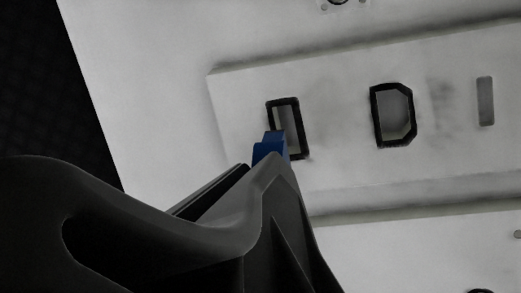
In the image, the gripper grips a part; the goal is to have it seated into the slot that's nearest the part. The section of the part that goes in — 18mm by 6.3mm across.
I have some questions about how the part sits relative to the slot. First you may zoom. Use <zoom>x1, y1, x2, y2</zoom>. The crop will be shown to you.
<zoom>240, 70, 360, 190</zoom>
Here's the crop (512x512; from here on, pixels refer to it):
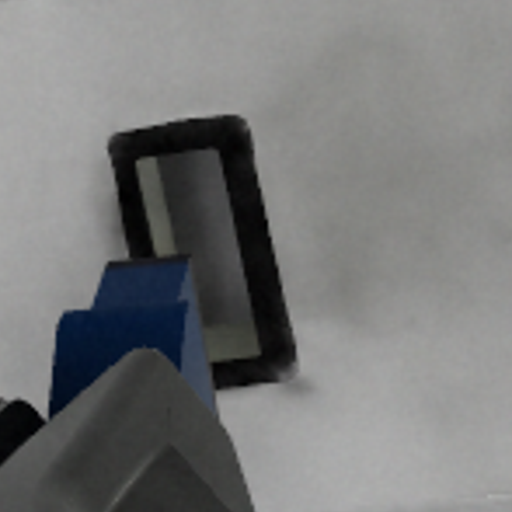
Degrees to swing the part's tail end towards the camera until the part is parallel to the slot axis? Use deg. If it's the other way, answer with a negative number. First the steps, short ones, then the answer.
If it were straight, the part would be seen about 27° from end-on
It's seen about 30° from end-on
Its tail end leans 30 - 27 = 3° away from the camera, so its leading end points towards the camera
Final answer: +3
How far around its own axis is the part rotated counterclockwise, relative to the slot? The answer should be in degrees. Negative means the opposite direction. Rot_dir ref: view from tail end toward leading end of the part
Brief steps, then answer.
Across its leading end, its midline runs from (127, 368) to (209, 361)
Matched to the slot, that would run from (127, 369) to (209, 359)
So it's rolled about 3° clockwise
Final answer: -3
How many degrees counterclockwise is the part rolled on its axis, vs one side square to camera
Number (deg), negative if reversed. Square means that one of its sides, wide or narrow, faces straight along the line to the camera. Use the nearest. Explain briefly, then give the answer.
Across its leading end, its midline runs from (127, 368) to (209, 361)
Square to the camera, that would run from (127, 353) to (209, 375)
So it's rolled about 23° counterclockwise
Final answer: +23
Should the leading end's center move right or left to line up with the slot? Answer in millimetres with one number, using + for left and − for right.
+0.4
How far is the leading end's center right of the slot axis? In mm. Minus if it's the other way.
+0.4
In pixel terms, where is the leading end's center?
(168, 364)
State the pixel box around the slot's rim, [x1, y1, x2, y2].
[131, 147, 263, 370]
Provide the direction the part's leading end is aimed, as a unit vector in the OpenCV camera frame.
[0.16, -0.47, 0.87]
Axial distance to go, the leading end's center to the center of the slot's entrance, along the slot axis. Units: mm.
20.3 mm
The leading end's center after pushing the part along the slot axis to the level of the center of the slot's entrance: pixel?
(204, 259)
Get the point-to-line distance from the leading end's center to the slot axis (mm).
0.5 mm
